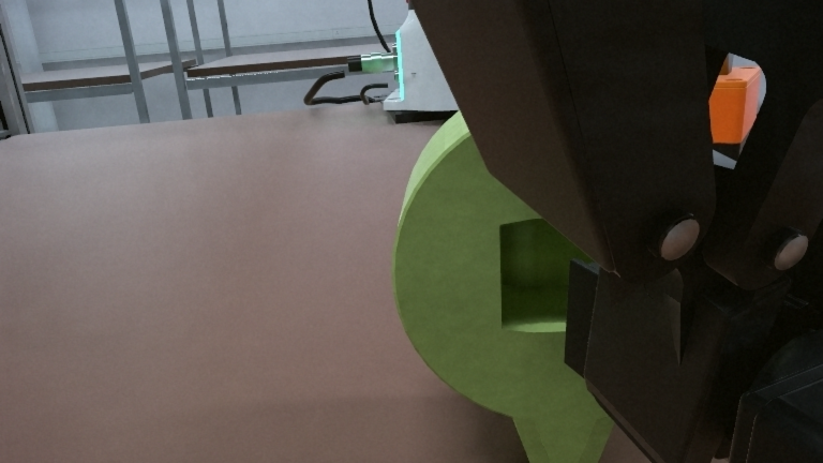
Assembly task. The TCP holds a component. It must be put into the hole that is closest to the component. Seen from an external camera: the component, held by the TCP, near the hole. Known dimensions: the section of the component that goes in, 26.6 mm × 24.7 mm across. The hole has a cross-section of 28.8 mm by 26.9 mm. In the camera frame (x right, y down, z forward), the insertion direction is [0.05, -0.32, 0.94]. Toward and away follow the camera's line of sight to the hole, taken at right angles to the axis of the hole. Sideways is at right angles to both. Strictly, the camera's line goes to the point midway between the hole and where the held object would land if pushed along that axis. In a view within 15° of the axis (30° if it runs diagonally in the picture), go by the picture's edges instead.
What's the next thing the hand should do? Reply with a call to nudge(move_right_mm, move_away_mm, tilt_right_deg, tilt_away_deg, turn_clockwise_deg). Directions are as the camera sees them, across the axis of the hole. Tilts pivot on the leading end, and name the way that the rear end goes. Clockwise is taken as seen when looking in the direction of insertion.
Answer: nudge(-7.4, -4.8, -22, -16, -1)
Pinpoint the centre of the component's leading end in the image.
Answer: (619, 297)
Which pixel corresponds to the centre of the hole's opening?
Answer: (567, 276)
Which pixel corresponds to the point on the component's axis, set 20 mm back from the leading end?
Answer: (699, 344)
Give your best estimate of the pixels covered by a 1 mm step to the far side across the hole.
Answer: 4.2
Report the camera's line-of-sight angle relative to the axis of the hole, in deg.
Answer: 25
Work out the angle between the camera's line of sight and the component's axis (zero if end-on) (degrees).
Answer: 50
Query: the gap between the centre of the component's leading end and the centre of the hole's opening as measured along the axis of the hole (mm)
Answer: 9.5
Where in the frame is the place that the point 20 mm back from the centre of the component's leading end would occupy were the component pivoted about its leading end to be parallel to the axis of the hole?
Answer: (650, 346)
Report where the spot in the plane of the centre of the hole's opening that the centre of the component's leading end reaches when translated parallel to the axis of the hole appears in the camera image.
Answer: (608, 278)
